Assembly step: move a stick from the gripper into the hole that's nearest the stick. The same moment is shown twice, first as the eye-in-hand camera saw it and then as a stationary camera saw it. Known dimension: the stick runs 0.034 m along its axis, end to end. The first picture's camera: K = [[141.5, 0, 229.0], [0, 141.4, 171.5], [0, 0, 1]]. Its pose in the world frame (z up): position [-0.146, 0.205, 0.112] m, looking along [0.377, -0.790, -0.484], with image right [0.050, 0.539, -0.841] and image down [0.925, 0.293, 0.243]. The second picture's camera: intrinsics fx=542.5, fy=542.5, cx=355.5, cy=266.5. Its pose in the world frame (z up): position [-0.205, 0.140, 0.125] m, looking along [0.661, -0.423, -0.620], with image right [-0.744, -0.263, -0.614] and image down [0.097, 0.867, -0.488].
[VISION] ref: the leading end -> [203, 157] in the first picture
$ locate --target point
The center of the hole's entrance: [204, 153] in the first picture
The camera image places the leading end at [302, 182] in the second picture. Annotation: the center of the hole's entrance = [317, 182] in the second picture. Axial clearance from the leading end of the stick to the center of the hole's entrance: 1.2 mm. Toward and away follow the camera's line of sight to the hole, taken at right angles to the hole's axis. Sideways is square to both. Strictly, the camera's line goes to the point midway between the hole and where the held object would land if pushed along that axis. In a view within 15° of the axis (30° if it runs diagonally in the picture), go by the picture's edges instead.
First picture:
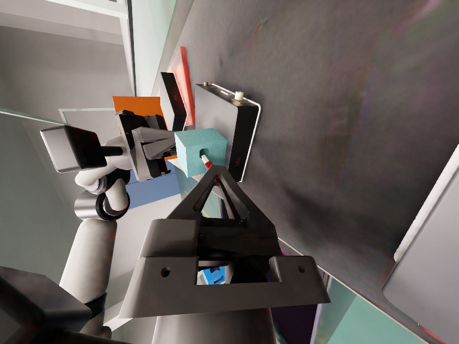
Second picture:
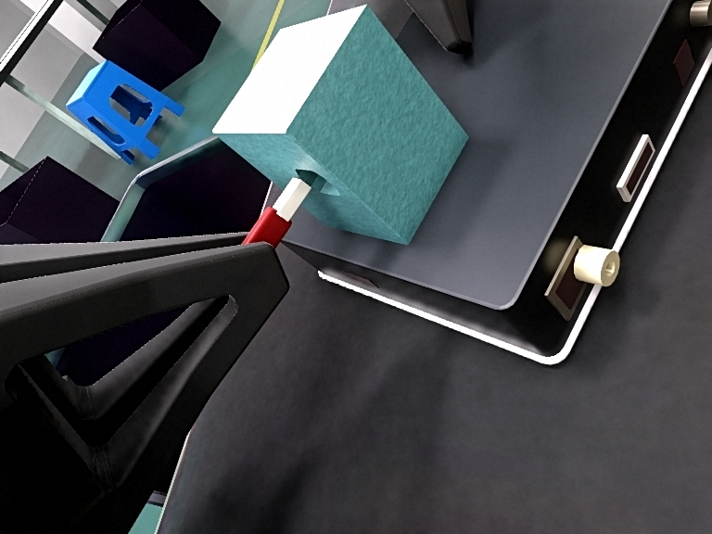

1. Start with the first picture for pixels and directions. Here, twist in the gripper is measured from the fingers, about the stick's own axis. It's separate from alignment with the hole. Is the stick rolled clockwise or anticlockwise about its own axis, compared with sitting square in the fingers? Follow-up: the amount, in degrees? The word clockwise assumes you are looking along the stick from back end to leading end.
14° anticlockwise

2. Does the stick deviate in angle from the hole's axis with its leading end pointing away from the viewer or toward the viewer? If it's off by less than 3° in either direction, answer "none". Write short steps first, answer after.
If it were straight, the stick would be seen about 41° from end-on
It's seen about 50° from end-on
Its back end leans 50 - 41 = 9° away from the viewer, so its leading end points toward the viewer
Final answer: Toward

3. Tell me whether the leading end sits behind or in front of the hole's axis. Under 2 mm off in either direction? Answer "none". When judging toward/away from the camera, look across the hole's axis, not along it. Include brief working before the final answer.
The first picture: leading end at [203, 157], hole at [204, 153]
The second picture: leading end at [302, 182], hole at [317, 182]
Let g be the gap along the axis, d the offset away from the first picture's camera, and s the offset to the right in the first picture
s ≈ -3.4 mm
In the first picture it looks 3.0 mm out along the axis: 0.63 g + 0.77 d + 0.01 s = 3.0
In the second picture it looks 2.0 mm out along the axis: 0.96 g + 0.27 d - 0.01 s = 2.0
Solving: g = 1.2 mm, d = 2.9 mm
Final answer: Behind

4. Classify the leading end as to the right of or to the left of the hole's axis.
Left
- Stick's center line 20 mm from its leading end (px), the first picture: [212, 170]
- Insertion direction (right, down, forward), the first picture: [-0.53, -0.58, 0.62]
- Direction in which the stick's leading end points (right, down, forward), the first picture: [-0.53, -0.69, 0.49]
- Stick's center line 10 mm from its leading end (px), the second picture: [280, 214]
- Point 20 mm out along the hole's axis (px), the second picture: [276, 249]
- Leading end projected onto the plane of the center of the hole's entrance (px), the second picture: [304, 178]
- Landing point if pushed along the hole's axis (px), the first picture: [203, 157]

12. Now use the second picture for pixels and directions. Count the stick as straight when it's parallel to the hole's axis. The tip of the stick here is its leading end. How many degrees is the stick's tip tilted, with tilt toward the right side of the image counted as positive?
3°

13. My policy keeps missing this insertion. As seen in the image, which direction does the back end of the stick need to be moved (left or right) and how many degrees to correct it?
Right, 3 degrees
